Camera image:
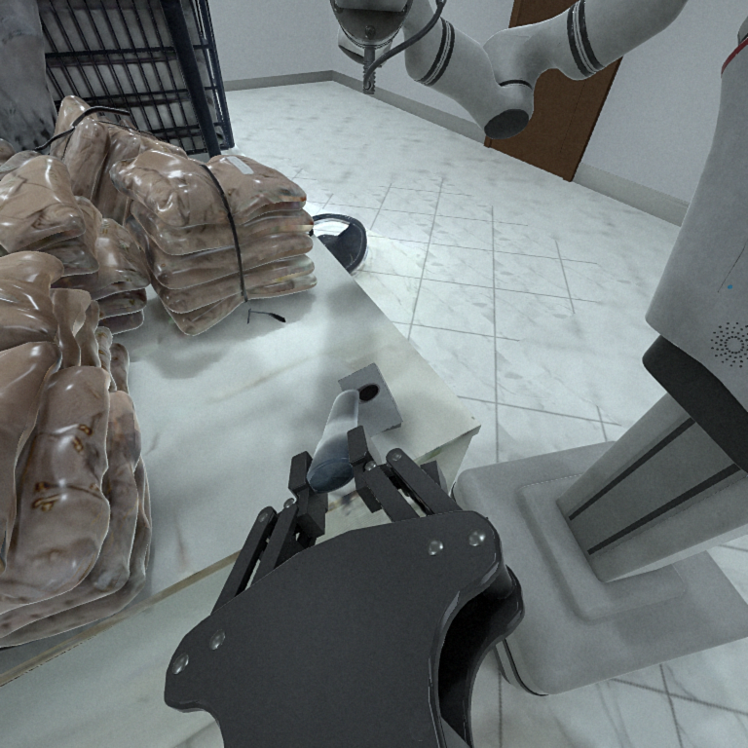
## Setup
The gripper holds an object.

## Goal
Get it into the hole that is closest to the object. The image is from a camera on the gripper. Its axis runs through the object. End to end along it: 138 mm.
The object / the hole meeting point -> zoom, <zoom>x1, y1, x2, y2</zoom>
<zoom>290, 330, 400, 440</zoom>
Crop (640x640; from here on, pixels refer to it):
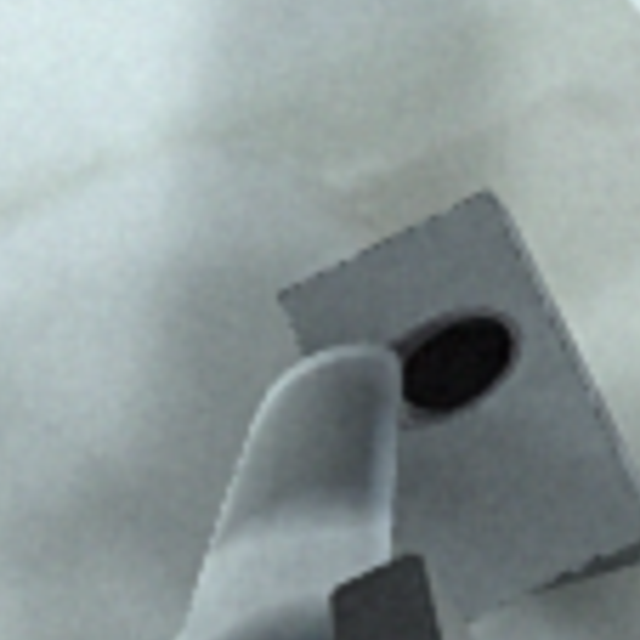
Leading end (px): [330, 391]
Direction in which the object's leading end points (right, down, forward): [-0.03, -0.16, 0.99]

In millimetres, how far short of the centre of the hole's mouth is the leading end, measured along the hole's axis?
Hard to tell when looking along the axis: roughly 10 to 39 mm. A side view would help.
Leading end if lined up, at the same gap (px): [432, 370]
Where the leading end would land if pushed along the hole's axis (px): [344, 388]

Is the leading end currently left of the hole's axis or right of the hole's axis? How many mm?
13.4 mm left

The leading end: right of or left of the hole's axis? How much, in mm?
13.4 mm left

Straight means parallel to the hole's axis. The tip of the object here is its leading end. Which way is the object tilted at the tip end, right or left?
Left

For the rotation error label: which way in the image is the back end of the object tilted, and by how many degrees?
Right, 5°

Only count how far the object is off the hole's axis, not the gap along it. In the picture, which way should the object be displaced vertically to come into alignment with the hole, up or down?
Up

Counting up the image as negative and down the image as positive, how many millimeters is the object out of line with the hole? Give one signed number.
+2.8 mm

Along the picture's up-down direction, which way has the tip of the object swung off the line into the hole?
Upward

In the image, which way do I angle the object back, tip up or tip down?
Tip down
